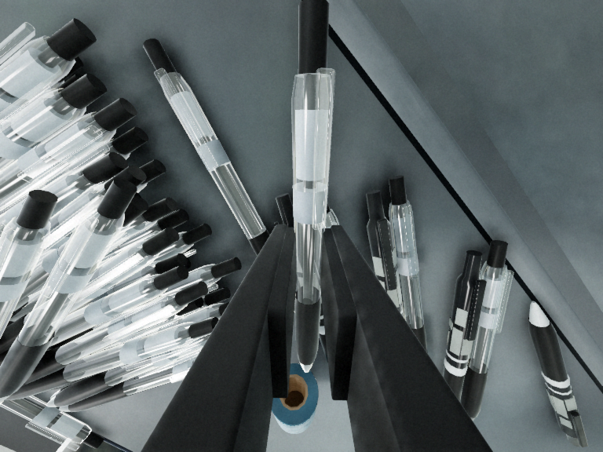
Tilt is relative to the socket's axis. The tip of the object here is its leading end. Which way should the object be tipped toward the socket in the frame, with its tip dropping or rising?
rising
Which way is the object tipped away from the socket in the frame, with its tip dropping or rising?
dropping
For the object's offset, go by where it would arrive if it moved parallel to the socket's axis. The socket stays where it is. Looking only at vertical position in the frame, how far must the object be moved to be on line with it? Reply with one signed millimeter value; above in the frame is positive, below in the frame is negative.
-8.5 mm
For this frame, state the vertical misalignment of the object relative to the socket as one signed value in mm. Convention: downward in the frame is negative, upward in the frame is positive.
+8.5 mm
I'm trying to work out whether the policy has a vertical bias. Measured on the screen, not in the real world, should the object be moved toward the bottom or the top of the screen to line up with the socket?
Bottom
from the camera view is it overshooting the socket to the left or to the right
to the right
